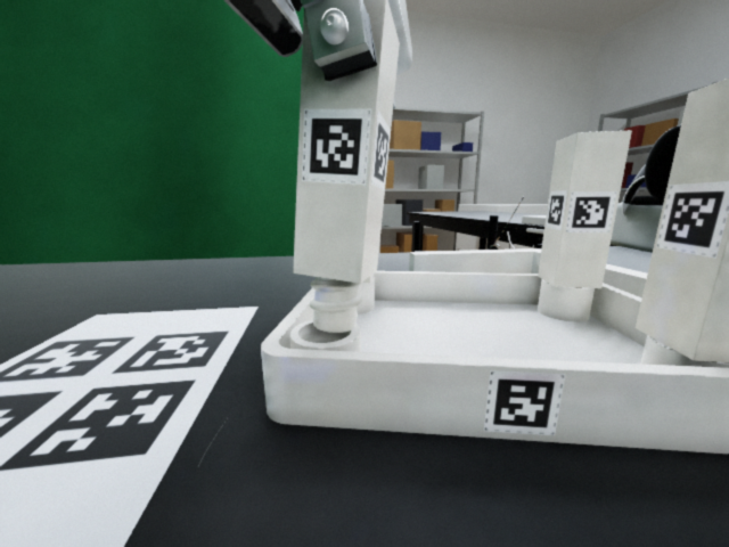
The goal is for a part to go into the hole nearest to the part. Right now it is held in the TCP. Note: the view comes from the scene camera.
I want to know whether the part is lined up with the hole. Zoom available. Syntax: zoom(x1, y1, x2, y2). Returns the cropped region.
zoom(240, 100, 490, 350)
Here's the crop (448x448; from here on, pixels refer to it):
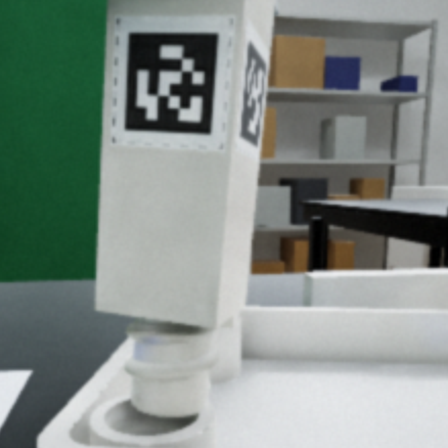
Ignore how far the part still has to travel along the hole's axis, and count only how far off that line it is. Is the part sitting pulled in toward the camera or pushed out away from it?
Pushed out away from the camera, 3 mm.
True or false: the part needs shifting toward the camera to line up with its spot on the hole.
True
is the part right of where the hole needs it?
yes
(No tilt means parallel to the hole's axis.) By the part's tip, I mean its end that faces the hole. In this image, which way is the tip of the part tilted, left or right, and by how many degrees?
Left, 5 degrees
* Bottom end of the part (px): (168, 403)
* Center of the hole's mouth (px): (152, 413)
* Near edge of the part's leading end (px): (170, 419)
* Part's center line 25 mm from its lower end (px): (175, 311)
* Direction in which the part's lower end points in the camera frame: [-0.09, 0.98, 0.20]
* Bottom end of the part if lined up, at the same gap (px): (152, 408)
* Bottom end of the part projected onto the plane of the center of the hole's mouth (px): (169, 408)
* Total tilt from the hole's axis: 6 degrees
